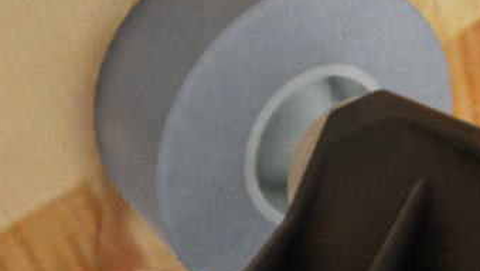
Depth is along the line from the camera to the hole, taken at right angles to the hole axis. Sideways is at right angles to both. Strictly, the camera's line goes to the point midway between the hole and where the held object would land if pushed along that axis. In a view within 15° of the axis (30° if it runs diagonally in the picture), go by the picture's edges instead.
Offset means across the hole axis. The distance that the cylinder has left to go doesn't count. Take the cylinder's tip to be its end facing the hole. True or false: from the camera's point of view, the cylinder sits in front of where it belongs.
True
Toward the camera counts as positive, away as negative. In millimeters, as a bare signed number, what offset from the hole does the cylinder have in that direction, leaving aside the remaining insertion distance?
6.3
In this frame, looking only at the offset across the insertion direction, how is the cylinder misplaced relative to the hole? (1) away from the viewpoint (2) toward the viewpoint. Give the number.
2
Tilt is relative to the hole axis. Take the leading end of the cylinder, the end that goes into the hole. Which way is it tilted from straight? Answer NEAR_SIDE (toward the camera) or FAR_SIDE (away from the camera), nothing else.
FAR_SIDE
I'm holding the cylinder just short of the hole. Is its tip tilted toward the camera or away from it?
Away from the camera.
